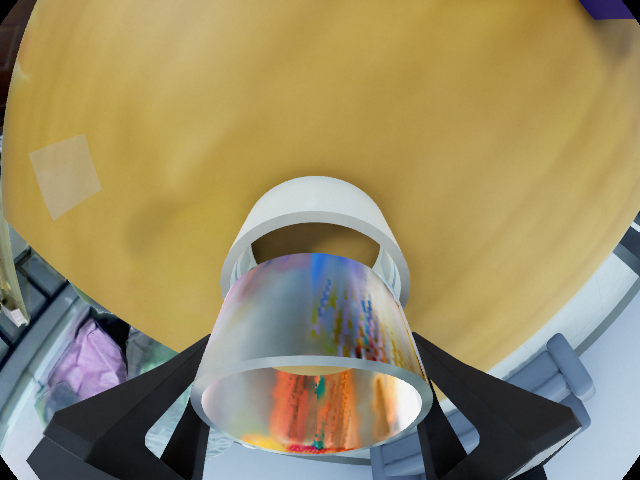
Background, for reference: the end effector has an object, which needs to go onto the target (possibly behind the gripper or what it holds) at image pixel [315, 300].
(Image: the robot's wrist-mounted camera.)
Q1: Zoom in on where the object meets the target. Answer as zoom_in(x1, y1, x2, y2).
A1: zoom_in(140, 100, 500, 460)
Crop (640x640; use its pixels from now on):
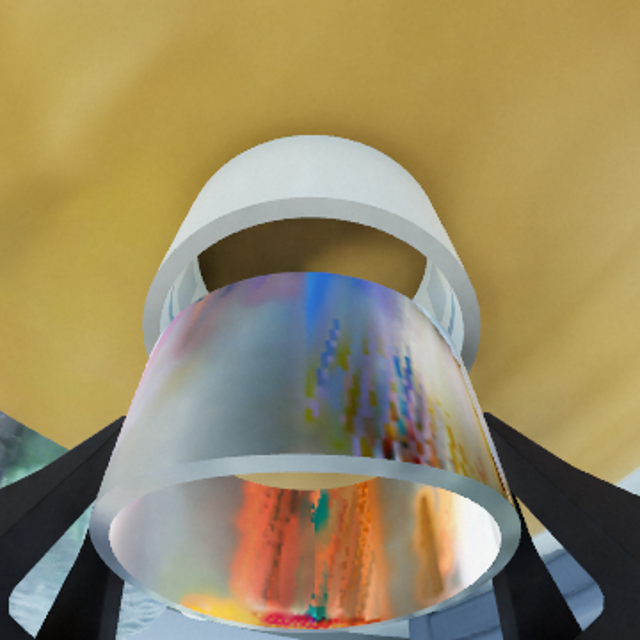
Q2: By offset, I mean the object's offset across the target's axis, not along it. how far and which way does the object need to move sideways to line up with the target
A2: 1.3 mm right
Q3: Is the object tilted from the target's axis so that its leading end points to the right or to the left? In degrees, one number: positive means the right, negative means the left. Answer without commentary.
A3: 0
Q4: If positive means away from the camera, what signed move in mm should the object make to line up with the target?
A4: -15.1 mm
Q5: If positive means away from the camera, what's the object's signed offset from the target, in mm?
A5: +15.1 mm
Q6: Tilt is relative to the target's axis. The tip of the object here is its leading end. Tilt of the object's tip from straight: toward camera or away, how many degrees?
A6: Away, 2°
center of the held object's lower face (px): (305, 410)
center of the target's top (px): (311, 356)
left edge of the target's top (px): (144, 349)
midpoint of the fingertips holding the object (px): (305, 440)
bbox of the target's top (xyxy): [143, 199, 481, 456]
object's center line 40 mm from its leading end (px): (305, 548)
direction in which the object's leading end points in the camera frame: [-0.02, -0.46, 0.89]
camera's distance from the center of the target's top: 11.8 cm
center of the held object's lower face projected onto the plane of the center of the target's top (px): (306, 397)
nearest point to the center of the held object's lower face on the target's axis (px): (311, 370)
